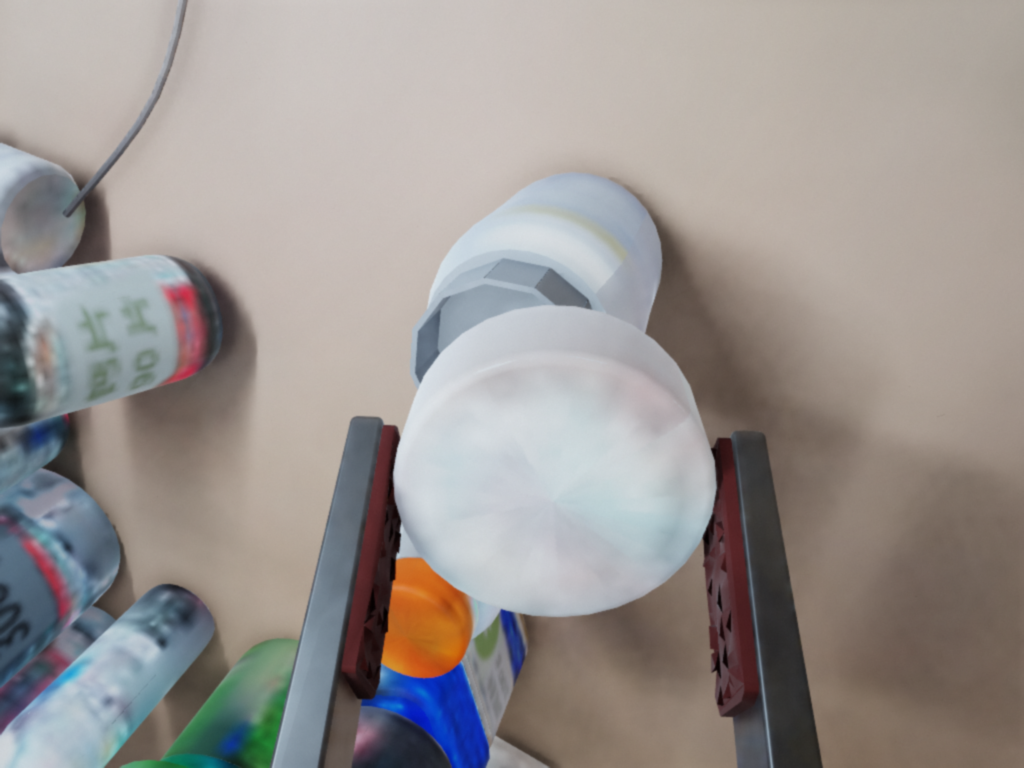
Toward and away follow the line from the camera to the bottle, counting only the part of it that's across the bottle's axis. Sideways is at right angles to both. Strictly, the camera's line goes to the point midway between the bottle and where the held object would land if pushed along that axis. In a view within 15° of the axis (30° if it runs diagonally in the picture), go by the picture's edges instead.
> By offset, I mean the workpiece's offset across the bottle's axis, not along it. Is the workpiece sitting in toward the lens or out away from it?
in
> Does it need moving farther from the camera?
Yes.
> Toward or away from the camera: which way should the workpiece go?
Away from the camera
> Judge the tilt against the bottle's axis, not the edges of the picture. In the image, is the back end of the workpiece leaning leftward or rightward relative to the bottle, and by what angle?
Rightward, 12.1°
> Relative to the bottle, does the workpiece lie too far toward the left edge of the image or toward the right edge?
It lies too far toward the right edge.
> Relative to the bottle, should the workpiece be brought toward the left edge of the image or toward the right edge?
It should be brought toward the left edge.
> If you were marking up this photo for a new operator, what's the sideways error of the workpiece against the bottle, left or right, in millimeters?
Right, 16 mm
